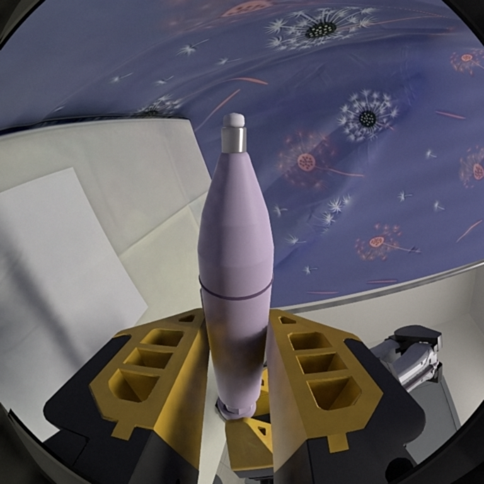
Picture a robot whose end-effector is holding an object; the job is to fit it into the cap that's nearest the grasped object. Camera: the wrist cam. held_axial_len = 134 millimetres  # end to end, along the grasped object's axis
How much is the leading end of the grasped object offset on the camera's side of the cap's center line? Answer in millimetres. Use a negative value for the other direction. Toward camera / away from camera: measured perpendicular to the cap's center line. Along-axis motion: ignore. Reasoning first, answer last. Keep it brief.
Leading end at [239, 401], cap at [235, 399]
Gap along the axis ≈ 1.8 mm
Pushed straight in, it lands at [239, 402]
Its miss has a component of 4.2 px nearer to the camera
Scale that way ≈ 1.5 px/mm
Offset = 4.2 / 1.5 = 2.8 mm
Final answer: +2.8

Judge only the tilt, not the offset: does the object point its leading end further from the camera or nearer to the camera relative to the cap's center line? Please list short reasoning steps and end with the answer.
Leading end at [239, 401]
50 mm back along its center line: [237, 352]
If it were straight, that would be at [225, 350]
The difference has a component of 4.7 px nearer to the camera
At about 1.91 px/mm, that's 4.7 / 1.91 = 2.5 mm
Its back end leans asin(2.5 / 50) = 3° that way, so its leading end points further from the camera
Final answer: further

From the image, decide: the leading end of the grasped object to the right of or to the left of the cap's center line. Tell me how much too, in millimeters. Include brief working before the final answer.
Leading end at [239, 401], cap at [235, 399]
Gap along the axis ≈ 1.8 mm
Pushed straight in, it lands at [239, 402]
Its miss has a component of 2.9 px to the right
Scale that way ≈ 1.77 px/mm
Offset = 2.9 / 1.77 = 1.6 mm
Final answer: 1.6 mm right

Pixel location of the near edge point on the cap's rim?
[239, 412]

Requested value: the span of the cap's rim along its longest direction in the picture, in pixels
32

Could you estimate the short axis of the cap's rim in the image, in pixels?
27

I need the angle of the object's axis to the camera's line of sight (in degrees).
24

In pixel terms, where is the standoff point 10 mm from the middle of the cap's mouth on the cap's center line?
[233, 391]

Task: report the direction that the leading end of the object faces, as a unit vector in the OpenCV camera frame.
[0.00, 0.88, 0.48]
